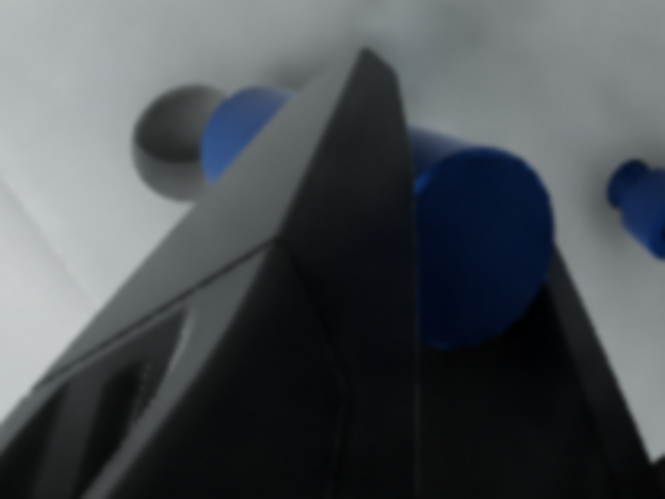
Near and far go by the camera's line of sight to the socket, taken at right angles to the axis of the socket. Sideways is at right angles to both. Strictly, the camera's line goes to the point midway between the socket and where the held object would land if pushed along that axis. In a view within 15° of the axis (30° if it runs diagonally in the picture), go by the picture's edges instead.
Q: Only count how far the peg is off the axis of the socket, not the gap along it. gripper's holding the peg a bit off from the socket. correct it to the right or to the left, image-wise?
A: to the left
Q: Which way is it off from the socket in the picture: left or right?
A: Right
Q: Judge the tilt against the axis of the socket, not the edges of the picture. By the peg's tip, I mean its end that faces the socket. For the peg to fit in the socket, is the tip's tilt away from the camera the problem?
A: Yes
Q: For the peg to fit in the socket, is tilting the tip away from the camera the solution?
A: No
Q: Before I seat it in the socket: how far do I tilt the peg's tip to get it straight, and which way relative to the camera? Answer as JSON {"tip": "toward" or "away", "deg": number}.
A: {"tip": "toward", "deg": 8}
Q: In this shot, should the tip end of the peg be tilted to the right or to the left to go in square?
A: It should be tilted to the right.
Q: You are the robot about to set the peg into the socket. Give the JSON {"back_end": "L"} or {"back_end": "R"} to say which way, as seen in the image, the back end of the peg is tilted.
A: {"back_end": "R"}
